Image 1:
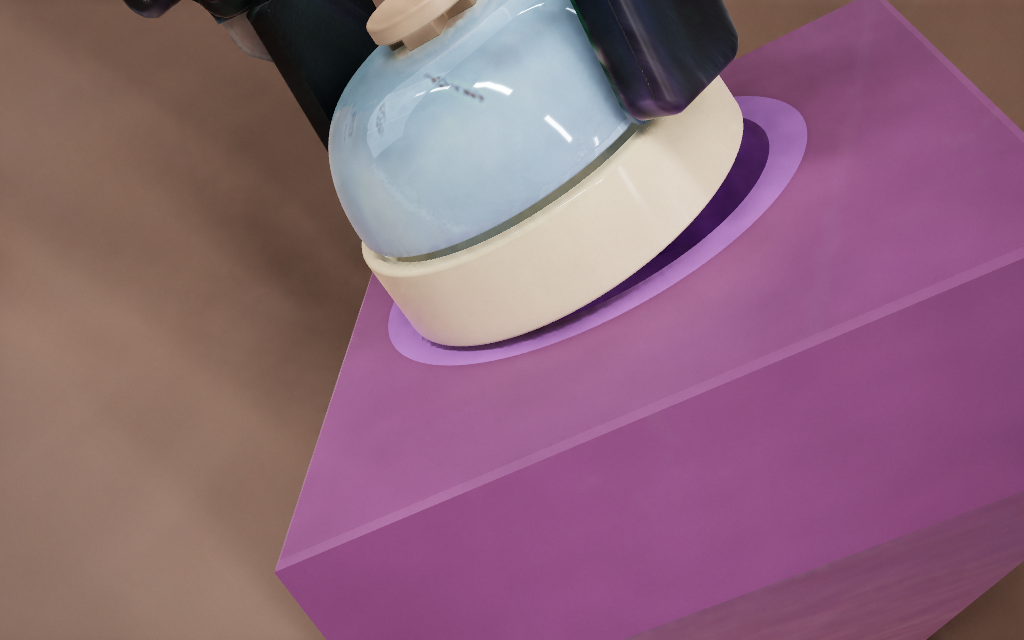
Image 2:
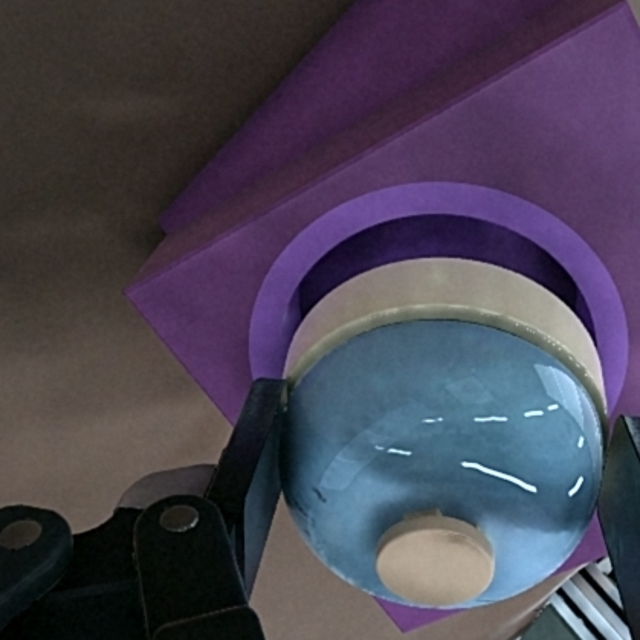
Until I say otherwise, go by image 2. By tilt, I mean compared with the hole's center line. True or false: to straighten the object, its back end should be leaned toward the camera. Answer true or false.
true
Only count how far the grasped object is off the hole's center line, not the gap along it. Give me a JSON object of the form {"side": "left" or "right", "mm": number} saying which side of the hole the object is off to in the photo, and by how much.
{"side": "right", "mm": 1.0}
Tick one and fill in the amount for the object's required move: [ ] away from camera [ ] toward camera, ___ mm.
Toward camera, 4.4 mm
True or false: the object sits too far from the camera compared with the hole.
True
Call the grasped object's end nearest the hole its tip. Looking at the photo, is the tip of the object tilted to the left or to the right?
To the right.
